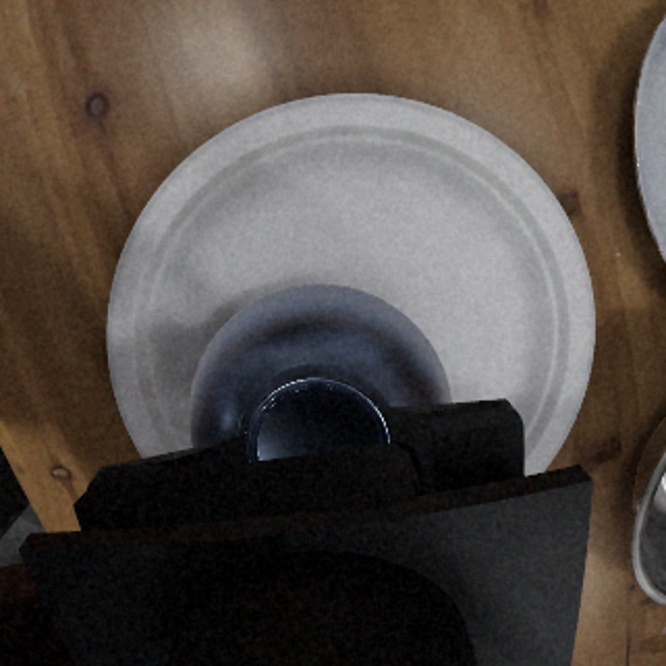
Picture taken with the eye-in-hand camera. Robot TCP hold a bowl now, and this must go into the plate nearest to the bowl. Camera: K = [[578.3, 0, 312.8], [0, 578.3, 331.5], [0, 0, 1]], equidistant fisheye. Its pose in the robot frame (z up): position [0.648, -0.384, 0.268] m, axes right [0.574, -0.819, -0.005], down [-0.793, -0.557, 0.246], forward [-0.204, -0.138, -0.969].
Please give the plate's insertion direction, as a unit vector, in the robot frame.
[0.00, 0.00, -1.00]
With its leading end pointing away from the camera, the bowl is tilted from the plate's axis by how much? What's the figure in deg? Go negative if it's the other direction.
12
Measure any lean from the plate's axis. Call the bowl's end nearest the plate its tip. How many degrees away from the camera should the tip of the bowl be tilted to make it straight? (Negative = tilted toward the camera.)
-12°
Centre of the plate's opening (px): (359, 358)
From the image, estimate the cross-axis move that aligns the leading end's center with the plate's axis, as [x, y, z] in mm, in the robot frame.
[27.2, -2.1, 0.0]
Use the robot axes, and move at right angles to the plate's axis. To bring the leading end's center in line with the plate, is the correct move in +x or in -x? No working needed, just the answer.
+x
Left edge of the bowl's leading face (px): (193, 429)
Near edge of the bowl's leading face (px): (304, 284)
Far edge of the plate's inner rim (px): (378, 546)
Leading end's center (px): (320, 415)
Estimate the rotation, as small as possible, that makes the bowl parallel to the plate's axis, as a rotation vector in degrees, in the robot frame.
[8, -8, 0]
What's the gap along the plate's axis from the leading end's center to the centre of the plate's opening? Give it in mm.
Hard to tell at this size: probably 0 to 23 mm. A closer look would help.
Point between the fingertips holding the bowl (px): (317, 440)
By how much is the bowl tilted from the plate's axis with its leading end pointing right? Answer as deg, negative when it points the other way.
0
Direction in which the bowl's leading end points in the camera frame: [0.03, -0.05, 1.00]
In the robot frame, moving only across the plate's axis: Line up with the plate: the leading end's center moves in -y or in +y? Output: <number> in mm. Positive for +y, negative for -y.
-2.1
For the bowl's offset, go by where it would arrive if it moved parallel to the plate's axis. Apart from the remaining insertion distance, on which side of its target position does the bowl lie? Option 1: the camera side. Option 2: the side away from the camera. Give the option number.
2
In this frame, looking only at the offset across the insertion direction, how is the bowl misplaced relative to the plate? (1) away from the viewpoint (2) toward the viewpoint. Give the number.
1
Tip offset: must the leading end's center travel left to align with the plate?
No
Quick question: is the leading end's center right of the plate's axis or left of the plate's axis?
Left
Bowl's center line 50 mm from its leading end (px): (317, 443)
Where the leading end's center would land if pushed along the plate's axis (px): (320, 401)
